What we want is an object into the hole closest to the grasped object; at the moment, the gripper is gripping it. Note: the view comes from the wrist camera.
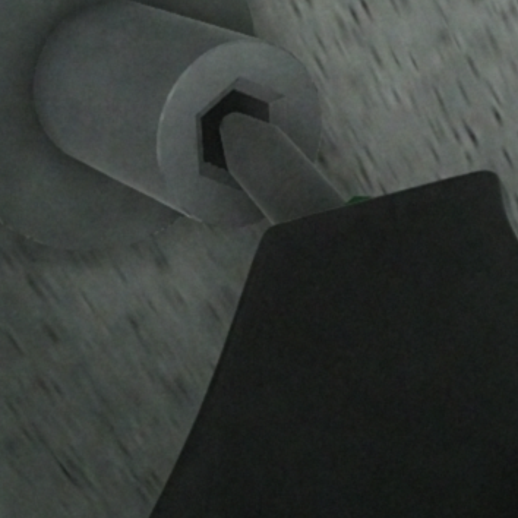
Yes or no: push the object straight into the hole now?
No. Tilt the object's back end 15 degrees up in the image, pivoting on its leading end. Move the object 6.0 mm farther from the camera. Then push it straight in.
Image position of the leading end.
(232, 124)
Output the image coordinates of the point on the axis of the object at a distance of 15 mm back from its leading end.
(287, 188)
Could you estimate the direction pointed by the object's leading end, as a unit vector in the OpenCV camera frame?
[-0.38, -0.40, 0.83]
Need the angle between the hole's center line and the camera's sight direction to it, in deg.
34 degrees
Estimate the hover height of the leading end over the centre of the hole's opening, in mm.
6.1 mm
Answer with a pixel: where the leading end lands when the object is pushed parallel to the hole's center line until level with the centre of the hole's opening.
(204, 113)
